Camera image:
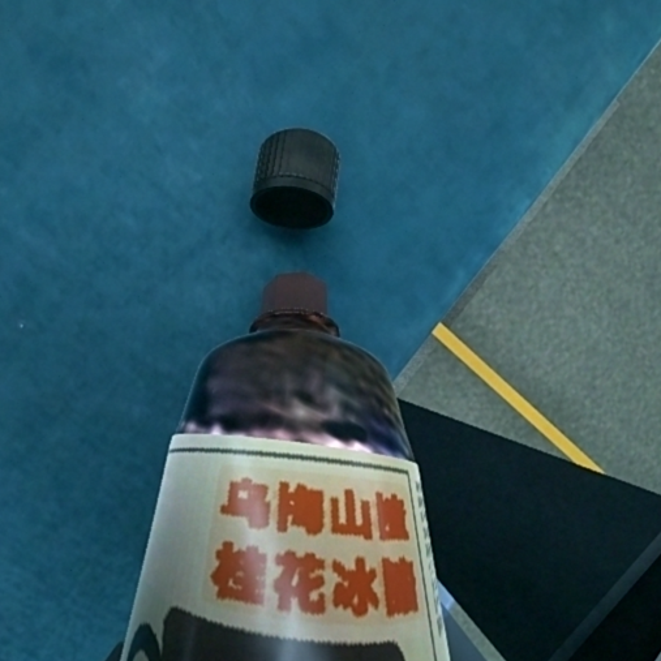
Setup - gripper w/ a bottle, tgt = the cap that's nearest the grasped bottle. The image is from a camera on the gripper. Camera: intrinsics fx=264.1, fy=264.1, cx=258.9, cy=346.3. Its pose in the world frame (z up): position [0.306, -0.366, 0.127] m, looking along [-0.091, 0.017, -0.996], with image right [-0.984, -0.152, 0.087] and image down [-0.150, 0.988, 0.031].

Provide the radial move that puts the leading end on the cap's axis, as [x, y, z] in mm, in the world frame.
[7.0, -0.1, 3.7]
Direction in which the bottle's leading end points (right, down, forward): [0.09, -0.88, 0.46]
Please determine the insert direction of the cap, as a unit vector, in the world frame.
[0.00, -1.00, -0.02]
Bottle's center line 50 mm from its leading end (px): (290, 426)
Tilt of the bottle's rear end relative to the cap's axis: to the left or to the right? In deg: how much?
Right, 4°
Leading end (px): (295, 294)
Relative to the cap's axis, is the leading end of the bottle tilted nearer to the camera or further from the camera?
Further
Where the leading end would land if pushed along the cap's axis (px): (306, 219)
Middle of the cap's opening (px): (291, 210)
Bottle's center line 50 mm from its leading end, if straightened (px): (275, 422)
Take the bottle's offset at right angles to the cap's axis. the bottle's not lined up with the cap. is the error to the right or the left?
to the right
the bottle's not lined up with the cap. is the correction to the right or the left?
to the left
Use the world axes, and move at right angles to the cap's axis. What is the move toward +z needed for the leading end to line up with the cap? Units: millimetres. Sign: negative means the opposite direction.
+4
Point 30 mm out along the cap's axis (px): (278, 291)
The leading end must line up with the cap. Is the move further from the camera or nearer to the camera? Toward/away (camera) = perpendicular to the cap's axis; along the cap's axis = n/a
Nearer
